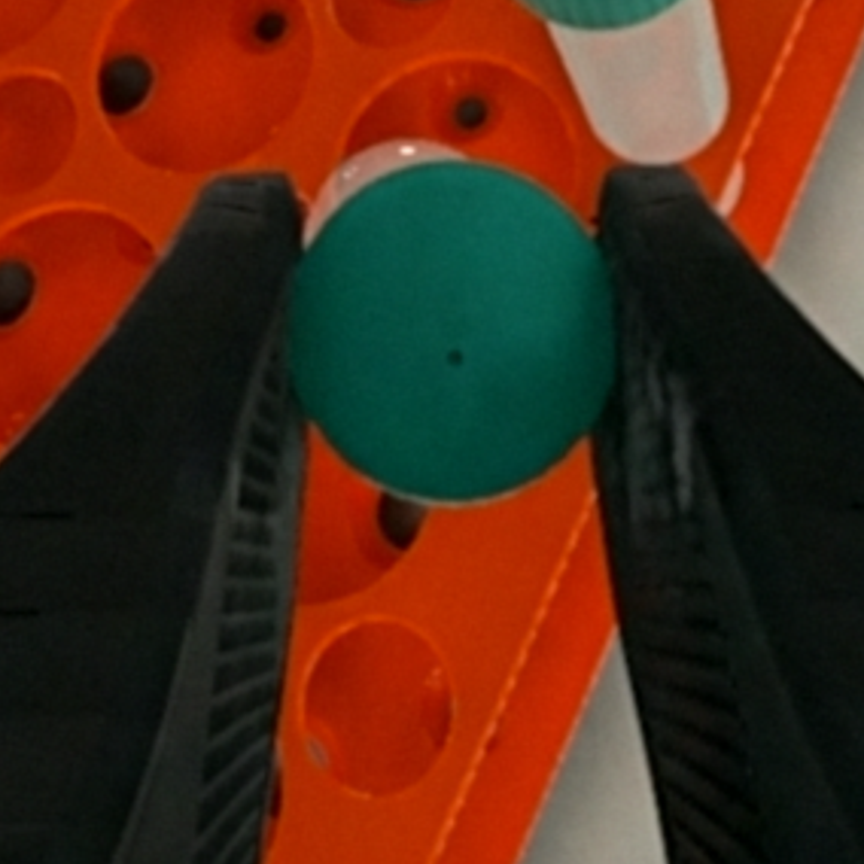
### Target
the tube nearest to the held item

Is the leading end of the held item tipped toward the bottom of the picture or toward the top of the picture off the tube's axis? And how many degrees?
6° up
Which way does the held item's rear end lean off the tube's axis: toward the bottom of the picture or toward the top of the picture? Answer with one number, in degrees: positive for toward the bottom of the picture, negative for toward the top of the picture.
+6
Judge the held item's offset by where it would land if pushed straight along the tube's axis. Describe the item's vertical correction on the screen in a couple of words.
Move it up
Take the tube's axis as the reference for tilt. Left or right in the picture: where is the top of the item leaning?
Right
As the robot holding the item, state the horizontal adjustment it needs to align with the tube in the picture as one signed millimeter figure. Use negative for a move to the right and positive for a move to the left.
+7.6 mm
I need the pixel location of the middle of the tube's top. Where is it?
(403, 239)
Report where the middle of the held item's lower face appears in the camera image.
(450, 337)
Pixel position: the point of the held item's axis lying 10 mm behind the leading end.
(453, 324)
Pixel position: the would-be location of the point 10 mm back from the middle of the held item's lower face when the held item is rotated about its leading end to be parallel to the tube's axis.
(417, 307)
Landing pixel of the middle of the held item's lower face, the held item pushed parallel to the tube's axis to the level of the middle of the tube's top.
(497, 382)
